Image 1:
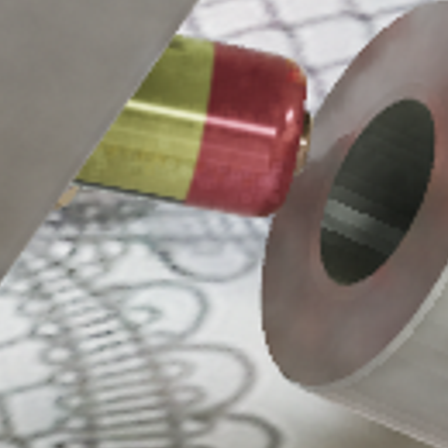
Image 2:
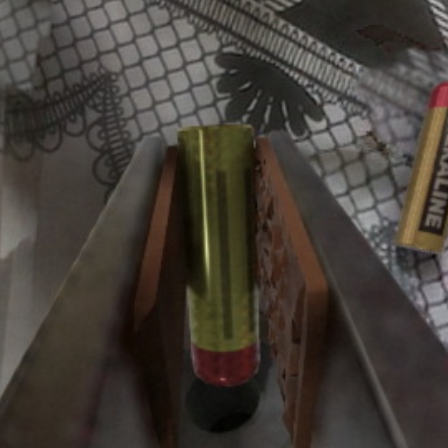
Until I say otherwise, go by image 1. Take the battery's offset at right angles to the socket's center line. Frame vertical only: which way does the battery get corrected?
Toward the bottom
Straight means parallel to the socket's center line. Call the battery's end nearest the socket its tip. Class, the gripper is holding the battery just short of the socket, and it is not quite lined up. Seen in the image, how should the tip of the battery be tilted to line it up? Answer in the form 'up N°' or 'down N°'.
down 13°
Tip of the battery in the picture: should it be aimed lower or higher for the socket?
lower
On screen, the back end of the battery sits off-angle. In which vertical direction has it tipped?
Down
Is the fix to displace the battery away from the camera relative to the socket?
No
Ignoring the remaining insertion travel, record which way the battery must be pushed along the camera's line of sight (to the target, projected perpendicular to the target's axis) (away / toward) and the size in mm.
Toward, 2 mm
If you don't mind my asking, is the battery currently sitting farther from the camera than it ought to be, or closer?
farther
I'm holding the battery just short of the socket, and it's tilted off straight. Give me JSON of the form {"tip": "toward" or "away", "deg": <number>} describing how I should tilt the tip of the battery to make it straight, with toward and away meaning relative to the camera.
{"tip": "away", "deg": 19}
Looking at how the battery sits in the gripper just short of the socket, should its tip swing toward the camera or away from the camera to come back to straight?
Its tip should swing 19° away from the camera.
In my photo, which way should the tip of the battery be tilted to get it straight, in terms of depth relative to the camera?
Away from the camera
